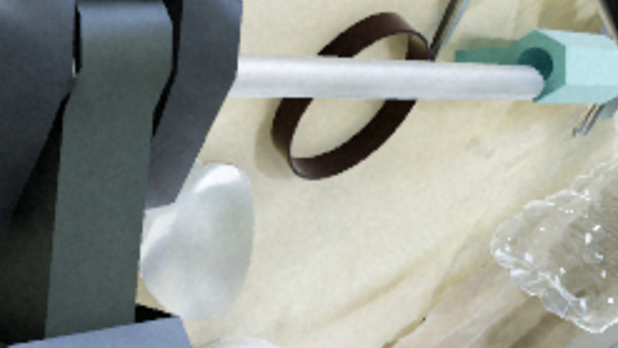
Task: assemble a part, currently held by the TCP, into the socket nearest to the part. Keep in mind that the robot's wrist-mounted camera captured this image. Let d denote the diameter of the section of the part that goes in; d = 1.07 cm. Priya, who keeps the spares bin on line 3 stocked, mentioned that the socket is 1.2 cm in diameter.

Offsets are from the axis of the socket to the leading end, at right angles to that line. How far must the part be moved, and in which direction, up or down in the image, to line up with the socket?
5.5 mm up
